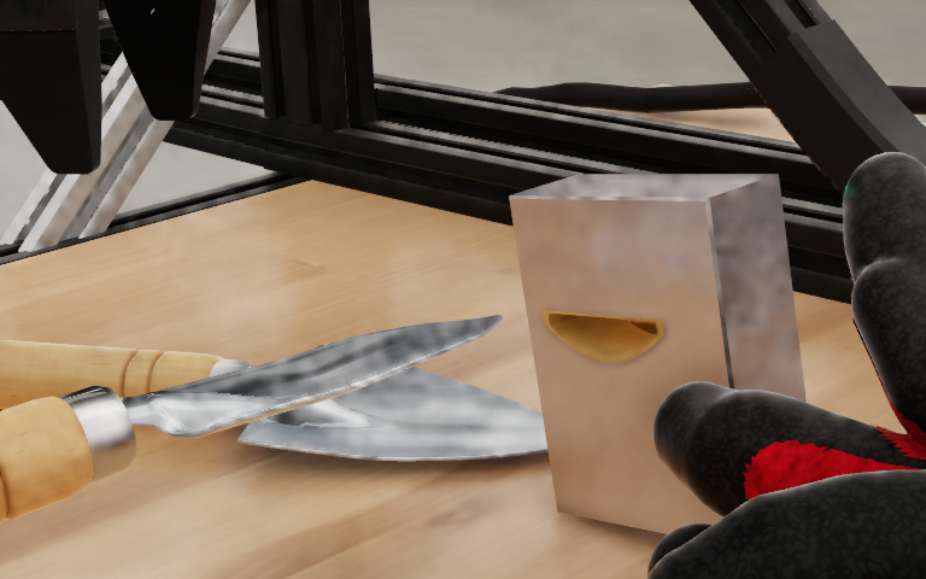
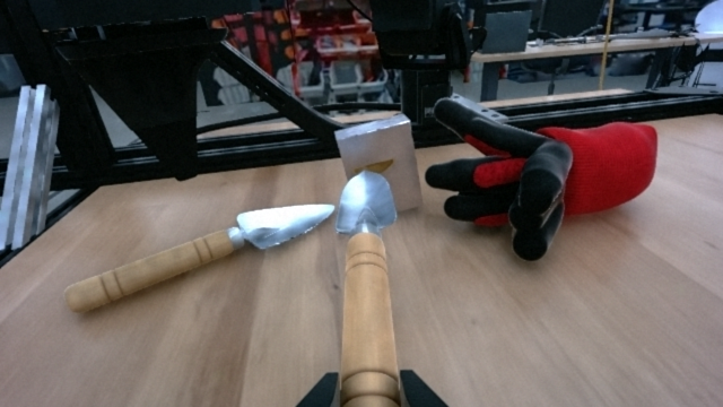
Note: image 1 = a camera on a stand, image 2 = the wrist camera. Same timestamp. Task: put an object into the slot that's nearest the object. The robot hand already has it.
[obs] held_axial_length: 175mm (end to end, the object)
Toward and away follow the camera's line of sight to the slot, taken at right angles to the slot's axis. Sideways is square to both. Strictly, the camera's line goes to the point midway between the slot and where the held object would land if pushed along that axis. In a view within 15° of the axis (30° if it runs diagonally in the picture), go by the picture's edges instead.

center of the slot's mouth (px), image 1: [603, 338]
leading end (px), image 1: [501, 316]
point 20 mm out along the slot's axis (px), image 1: [529, 368]
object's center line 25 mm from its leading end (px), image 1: [389, 356]
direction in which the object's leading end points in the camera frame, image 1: [0.81, -0.28, 0.52]
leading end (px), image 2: [364, 170]
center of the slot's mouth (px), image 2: [374, 169]
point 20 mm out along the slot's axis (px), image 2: [379, 180]
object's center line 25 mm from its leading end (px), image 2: [365, 189]
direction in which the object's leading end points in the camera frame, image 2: [0.00, -0.51, 0.86]
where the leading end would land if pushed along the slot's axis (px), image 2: [361, 161]
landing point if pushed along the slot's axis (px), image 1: [567, 292]
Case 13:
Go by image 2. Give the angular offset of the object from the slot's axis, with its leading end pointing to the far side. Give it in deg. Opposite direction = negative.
-1
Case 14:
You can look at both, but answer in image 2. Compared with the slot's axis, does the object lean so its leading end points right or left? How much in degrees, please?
8° right
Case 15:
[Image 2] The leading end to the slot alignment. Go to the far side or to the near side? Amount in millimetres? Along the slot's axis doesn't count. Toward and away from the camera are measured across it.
10 mm to the far side
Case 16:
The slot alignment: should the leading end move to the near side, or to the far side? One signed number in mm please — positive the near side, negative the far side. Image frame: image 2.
-10
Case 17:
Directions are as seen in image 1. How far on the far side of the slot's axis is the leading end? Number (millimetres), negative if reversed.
5
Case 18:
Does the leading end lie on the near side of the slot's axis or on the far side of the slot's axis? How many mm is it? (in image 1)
5 mm to the far side
